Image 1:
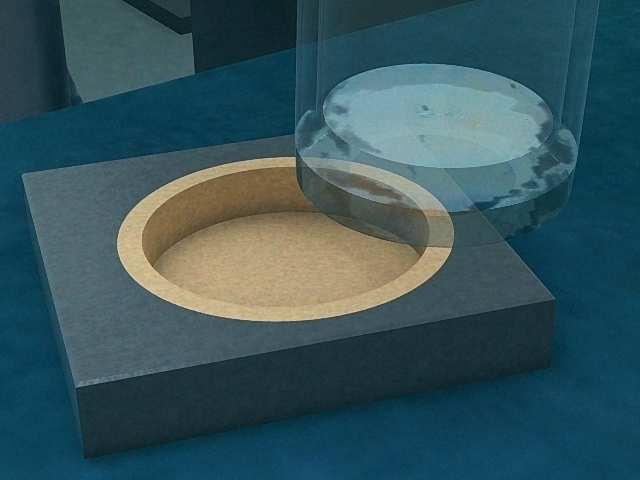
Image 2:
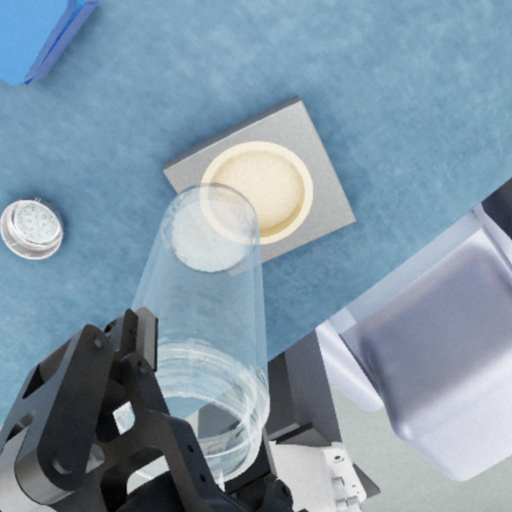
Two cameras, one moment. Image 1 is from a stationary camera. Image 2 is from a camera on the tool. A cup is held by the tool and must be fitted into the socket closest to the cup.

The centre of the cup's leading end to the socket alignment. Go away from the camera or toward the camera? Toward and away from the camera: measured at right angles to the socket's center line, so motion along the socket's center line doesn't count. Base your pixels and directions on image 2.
Toward
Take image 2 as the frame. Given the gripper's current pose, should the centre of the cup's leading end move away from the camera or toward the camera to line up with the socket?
Toward
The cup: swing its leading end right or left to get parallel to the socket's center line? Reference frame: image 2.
Left
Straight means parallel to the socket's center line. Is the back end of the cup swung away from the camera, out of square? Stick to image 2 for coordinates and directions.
No
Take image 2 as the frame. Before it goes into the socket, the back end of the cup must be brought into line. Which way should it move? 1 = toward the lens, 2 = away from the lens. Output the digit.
2
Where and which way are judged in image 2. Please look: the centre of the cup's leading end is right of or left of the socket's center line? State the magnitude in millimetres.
Left, 33.7 mm
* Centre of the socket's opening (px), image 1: [285, 230]
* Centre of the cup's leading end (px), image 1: [432, 175]
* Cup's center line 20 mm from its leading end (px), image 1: [438, 101]
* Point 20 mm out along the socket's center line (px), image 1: [283, 154]
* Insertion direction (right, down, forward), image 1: [0.02, 0.87, 0.49]
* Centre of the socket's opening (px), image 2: [256, 195]
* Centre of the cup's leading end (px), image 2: [210, 226]
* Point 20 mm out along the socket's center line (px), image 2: [259, 208]
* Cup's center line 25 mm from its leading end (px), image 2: [208, 242]
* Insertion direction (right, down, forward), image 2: [0.00, -0.60, 0.80]
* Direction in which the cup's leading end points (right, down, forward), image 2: [0.05, -0.57, 0.82]
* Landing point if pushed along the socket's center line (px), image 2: [210, 221]
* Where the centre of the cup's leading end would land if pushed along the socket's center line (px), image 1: [432, 201]
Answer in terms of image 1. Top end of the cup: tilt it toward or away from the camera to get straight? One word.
away
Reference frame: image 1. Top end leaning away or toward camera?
toward
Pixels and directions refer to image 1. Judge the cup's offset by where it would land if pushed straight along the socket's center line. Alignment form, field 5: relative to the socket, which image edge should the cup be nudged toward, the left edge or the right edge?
Left edge
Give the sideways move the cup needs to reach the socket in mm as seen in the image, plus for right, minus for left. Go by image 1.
-35.1 mm
